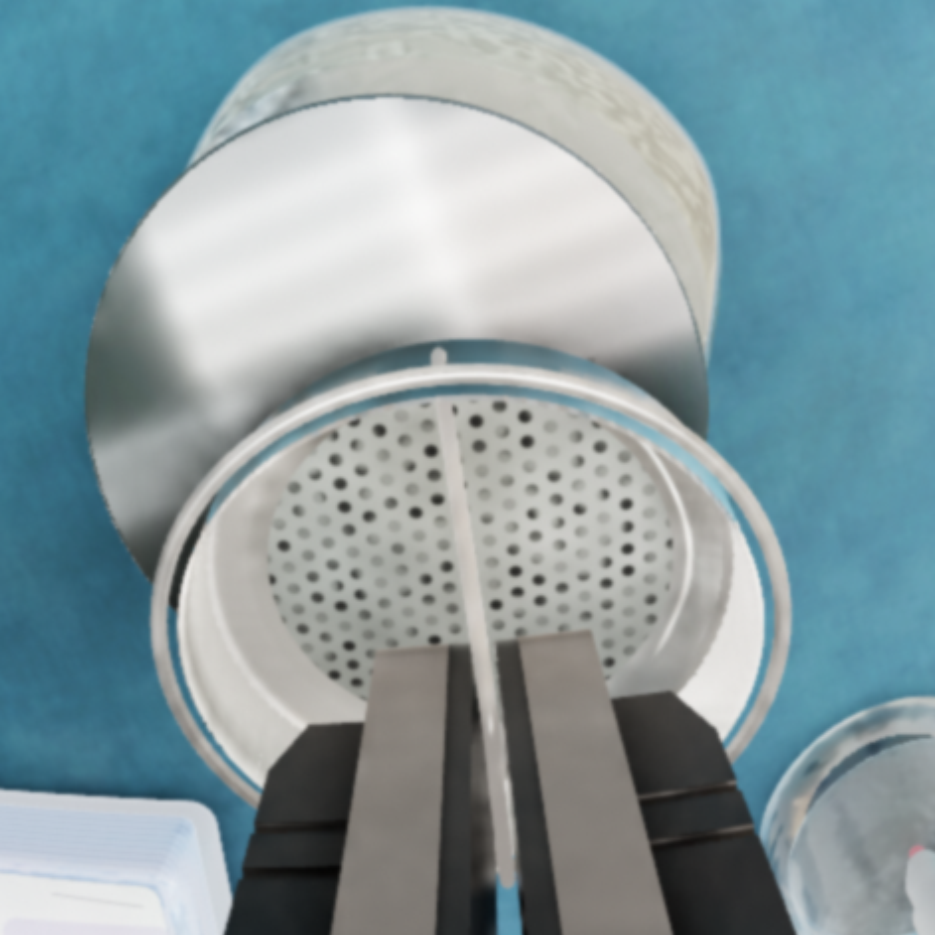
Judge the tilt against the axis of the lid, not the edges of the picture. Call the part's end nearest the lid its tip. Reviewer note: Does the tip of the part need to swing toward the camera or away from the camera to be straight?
The tip needs to swing 11.9° away from the camera.

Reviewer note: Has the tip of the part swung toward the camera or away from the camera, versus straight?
The tip has swung 11.9° toward the camera.

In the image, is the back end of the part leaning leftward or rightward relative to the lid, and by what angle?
Rightward, 5.2°

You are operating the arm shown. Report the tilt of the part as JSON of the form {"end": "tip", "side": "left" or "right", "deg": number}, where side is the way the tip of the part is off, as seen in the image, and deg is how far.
{"end": "tip", "side": "left", "deg": 5.2}

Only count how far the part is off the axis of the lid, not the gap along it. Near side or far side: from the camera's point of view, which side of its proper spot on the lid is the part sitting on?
Far side

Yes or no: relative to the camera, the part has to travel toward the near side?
Yes

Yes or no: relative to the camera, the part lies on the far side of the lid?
Yes

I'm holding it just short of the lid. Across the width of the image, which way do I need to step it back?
To the left.

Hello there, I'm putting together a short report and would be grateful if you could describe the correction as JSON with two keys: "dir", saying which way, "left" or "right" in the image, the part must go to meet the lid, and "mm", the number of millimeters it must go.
{"dir": "left", "mm": 11.0}
